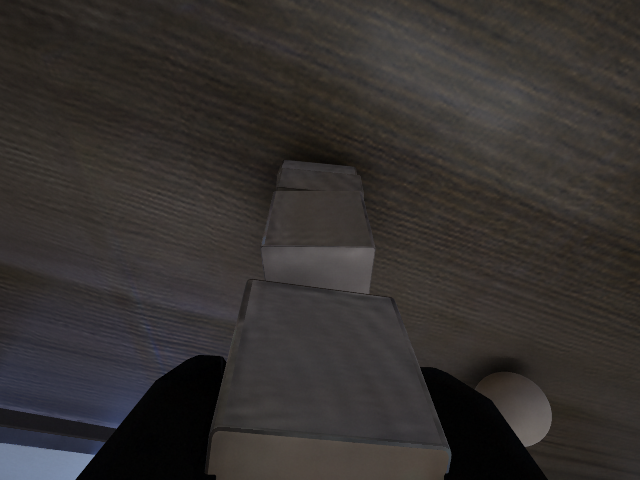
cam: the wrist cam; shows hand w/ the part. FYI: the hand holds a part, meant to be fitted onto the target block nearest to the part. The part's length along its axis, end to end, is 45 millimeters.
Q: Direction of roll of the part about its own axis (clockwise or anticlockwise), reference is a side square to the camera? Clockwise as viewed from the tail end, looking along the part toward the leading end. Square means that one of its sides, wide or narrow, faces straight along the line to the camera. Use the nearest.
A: clockwise

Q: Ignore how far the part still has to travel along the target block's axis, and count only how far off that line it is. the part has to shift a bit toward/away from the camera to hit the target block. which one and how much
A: away, 6.3 mm

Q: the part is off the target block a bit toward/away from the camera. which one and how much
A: toward, 6.3 mm

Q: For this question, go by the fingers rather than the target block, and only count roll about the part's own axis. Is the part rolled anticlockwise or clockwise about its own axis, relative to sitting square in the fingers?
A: clockwise

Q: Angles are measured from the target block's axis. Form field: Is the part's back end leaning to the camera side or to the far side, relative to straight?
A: The back end leans 11° to the camera side.

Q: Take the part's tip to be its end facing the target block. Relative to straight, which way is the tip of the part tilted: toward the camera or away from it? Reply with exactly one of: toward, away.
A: away

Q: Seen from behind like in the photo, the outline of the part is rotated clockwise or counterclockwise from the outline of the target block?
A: clockwise

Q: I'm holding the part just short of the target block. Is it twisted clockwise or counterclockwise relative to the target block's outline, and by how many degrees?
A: Clockwise, 7 degrees.

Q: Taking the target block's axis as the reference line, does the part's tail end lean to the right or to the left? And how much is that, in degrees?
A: 0°
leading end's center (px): (314, 342)
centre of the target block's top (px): (318, 286)
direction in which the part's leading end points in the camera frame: [0.01, -0.44, 0.90]
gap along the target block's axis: 0.0239 m
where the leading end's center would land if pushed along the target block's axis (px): (316, 269)
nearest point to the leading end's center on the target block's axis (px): (315, 359)
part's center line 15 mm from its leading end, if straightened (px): (311, 409)
